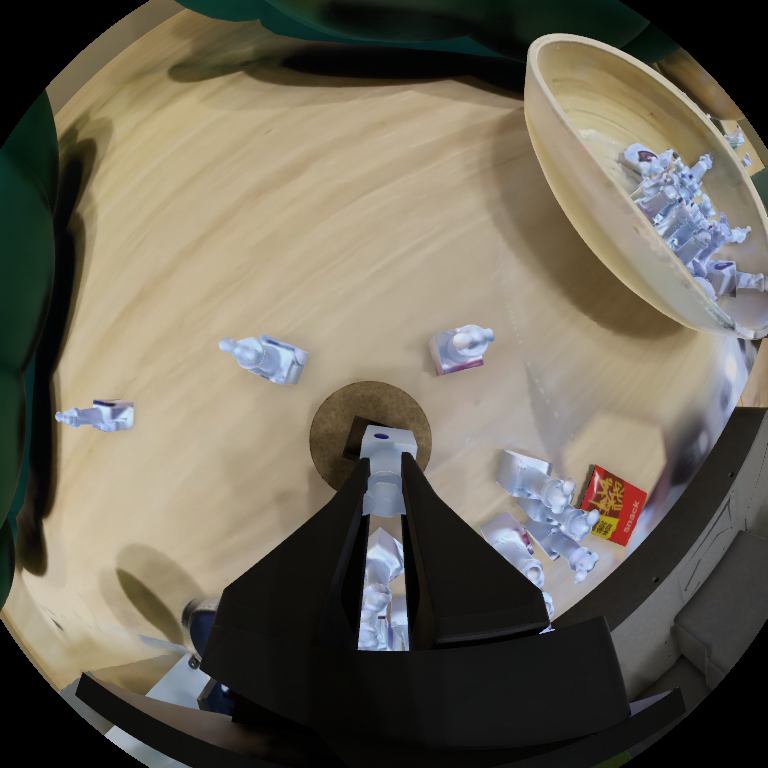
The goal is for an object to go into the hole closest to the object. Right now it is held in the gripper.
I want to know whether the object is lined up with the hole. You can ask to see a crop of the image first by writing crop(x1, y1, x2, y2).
crop(310, 340, 490, 520)
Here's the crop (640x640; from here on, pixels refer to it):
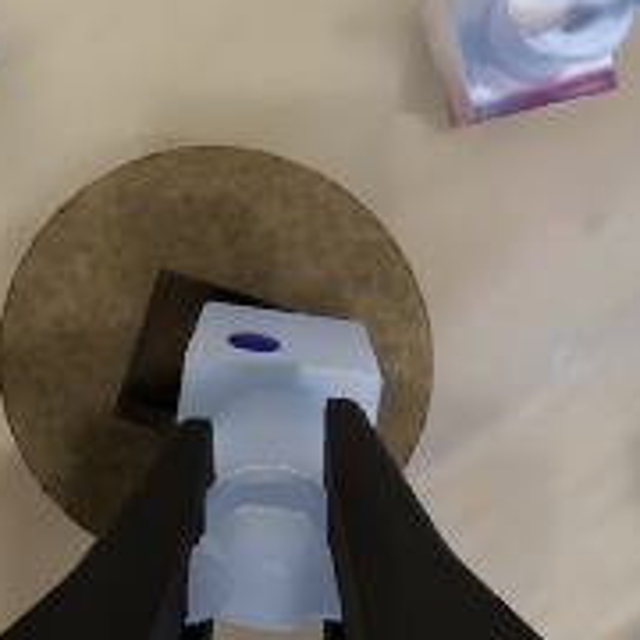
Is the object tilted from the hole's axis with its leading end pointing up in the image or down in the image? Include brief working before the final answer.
Leading end at (273, 387)
50 mm back along its center line: (269, 505)
If it were straight, that would be at (265, 473)
The difference has a component of 32.5 px down in the image
At about 8.86 px/mm, that's 32.5 / 8.86 = 3.7 mm
Its tail end leans asin(3.7 / 50) = 4° that way, so its leading end points up in the image
So: Up
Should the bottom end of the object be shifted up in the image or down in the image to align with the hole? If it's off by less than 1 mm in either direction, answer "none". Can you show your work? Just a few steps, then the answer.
Leading end at (273, 387), hole at (212, 368)
Gap along the axis ≈ 1.8 mm
Pushed straight in, it lands at (274, 385)
Its miss has a component of 17.2 px down in the image
Scale that way ≈ 6.41 px/mm
Offset = 17.2 / 6.41 = 2.7 mm
So: Up
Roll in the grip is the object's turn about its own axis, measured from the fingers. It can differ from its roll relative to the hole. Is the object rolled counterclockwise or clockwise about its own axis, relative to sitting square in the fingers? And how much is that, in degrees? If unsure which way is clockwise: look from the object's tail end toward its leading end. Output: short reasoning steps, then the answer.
Across its leading end, its midline runs from (195, 376) to (352, 398)
Square in the fingers, that would run from (194, 387) to (353, 387)
So it's rolled about 8° clockwise
So: Clockwise, 8 deg
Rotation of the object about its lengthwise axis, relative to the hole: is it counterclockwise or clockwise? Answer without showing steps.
Counterclockwise
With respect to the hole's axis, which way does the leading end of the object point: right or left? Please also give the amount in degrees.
0 deg
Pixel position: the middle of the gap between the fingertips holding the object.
(269, 449)
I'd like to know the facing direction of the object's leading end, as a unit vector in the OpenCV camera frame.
[0.02, -0.05, 1.00]
